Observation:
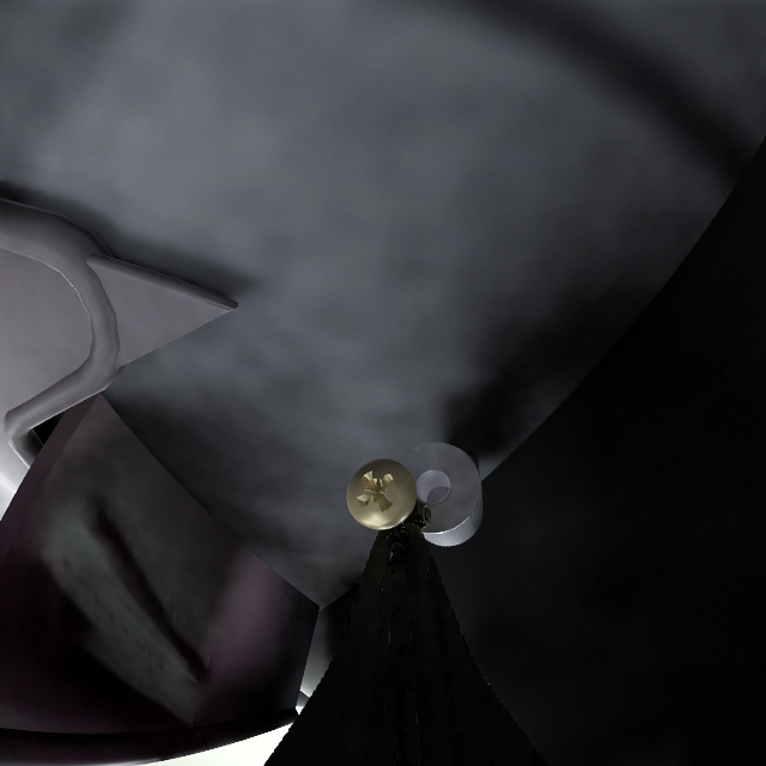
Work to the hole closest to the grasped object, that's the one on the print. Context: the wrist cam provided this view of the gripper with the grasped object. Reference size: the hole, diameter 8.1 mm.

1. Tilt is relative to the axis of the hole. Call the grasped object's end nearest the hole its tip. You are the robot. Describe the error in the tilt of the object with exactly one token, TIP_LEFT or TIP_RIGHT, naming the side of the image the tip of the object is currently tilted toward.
TIP_RIGHT
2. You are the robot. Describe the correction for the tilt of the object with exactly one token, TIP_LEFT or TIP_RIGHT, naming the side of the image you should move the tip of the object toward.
TIP_LEFT
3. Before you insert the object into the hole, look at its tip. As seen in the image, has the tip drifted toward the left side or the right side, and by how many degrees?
The right side, 5 degrees
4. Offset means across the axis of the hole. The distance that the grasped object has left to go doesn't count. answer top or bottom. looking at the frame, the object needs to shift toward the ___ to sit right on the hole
top
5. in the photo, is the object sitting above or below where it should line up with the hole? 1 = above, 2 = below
2
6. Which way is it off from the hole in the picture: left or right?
Left
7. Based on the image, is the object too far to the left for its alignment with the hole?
Yes
